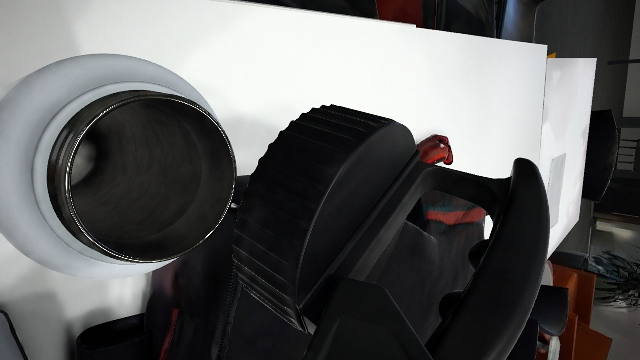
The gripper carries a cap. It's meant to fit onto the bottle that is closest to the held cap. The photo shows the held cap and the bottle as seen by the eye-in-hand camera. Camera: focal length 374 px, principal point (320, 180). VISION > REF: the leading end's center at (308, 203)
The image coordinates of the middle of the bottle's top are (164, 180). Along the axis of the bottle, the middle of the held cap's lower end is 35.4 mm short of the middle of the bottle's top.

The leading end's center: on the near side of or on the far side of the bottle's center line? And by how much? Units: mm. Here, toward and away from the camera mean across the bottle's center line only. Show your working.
Leading end at (308, 203), bottle at (164, 180)
Gap along the axis ≈ 35.4 mm
Pushed straight on, it lands at (248, 189)
Its miss has a component of 82.8 px to the far side
Scale that way ≈ 2.42 px/mm
Offset = 82.8 / 2.42 = 34.2 mm
Answer: 34.2 mm to the far side
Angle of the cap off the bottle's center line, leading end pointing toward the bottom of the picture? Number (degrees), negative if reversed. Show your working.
Leading end at (308, 203)
50 mm back along its center line: (452, 271)
If it were straight, that would be at (448, 238)
The difference has a component of 31.8 px toward the bottom of the picture
At about 3.9 px/mm, that's 31.8 / 3.9 = 8.2 mm
Its back end leans asin(8.2 / 50) = 9° that way, so its leading end points toward the top of the picture
Answer: -9
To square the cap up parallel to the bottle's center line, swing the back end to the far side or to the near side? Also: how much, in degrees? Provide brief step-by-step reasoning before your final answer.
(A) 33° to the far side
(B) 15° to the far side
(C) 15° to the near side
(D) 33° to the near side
If it were straight, the cap would be seen about 45° from end-on
It's seen about 60° from end-on
Its back end leans 60 - 45 = 15° to the far side, so its leading end points to the near side
Answer: C
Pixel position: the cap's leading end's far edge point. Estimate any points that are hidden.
(349, 212)
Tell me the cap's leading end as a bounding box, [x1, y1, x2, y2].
[231, 103, 362, 296]
